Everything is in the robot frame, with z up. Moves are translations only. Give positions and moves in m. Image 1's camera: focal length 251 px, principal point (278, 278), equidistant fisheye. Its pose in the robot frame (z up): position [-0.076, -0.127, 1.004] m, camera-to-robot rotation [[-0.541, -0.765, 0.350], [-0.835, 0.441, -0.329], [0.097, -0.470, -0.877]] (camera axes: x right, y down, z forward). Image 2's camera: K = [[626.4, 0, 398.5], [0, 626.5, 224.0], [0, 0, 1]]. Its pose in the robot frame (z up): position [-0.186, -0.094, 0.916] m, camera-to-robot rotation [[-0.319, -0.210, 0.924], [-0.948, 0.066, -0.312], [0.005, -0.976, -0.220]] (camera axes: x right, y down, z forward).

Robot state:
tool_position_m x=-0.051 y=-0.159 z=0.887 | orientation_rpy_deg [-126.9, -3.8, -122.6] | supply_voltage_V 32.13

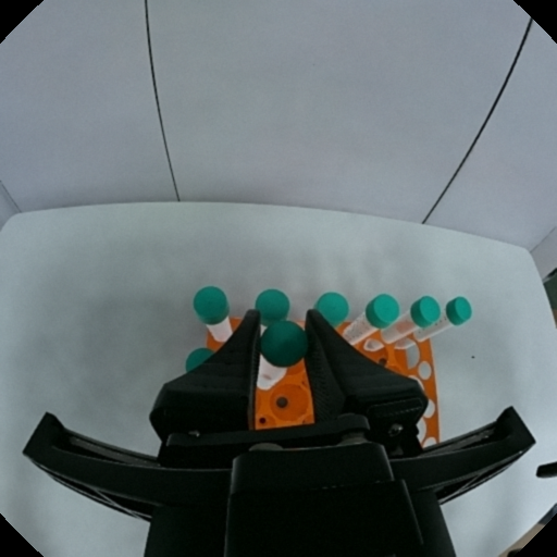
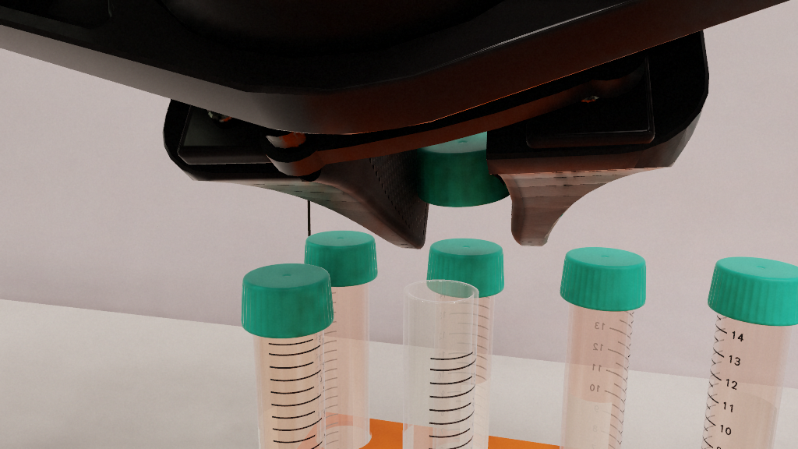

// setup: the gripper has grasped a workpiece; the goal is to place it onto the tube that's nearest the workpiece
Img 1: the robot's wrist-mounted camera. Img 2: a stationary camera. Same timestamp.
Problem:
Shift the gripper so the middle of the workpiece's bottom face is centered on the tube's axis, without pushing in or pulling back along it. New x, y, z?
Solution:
x=-0.055 y=-0.152 z=0.887
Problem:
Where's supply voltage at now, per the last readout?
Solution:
32.13 V
